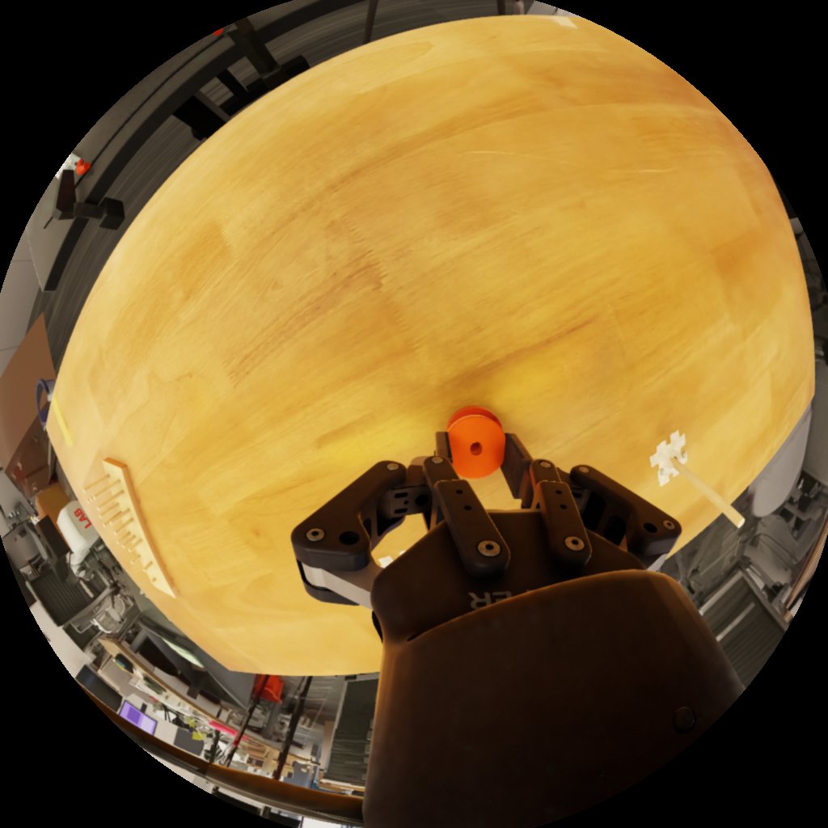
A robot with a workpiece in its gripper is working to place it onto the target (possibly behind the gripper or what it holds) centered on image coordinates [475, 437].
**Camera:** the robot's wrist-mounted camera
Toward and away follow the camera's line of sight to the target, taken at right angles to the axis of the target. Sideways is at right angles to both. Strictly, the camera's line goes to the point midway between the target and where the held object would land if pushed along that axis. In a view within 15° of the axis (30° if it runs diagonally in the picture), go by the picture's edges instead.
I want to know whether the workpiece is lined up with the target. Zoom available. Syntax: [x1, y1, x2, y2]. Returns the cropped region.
[410, 380, 540, 510]
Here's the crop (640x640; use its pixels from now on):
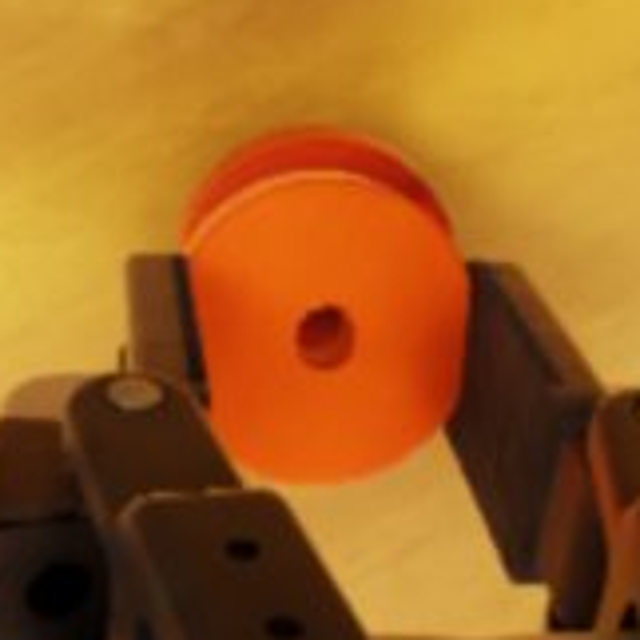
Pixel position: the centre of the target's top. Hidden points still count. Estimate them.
(320, 280)
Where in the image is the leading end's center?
(312, 320)
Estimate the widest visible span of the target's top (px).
285
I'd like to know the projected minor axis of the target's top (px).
264
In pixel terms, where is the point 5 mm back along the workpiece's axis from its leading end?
(319, 329)
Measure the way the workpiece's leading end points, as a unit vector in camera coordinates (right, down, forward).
[0.03, -0.09, 1.00]
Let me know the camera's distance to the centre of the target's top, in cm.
18.7 cm
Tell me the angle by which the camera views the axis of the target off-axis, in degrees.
22.2
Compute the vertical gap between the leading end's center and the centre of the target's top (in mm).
11.0
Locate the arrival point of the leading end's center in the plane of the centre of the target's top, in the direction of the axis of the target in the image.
(300, 288)
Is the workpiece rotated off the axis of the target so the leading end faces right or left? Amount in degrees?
5.1° left
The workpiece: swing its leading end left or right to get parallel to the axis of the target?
Right
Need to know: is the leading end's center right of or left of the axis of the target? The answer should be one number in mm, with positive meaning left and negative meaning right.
2.8
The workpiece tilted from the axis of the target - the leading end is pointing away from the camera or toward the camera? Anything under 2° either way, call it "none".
Away
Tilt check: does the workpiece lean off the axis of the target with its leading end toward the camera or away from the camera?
Away
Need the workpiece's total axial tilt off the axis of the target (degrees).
10.7
